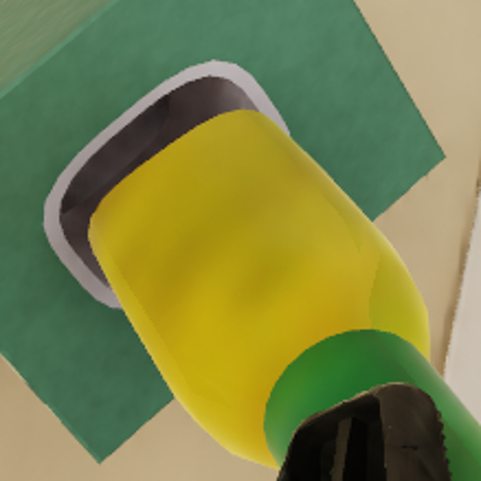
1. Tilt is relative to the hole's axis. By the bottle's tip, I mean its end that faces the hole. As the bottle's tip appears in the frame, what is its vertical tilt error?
Tip tilted up
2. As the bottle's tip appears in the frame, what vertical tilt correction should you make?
Tip tilted down
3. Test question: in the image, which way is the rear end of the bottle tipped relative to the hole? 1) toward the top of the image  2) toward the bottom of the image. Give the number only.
2
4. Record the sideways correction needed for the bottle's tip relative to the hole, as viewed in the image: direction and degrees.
Left, 8°
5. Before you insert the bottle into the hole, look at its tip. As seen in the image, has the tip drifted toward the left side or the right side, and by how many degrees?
The right side, 8 degrees
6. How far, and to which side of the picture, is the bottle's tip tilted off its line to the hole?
8° to the right
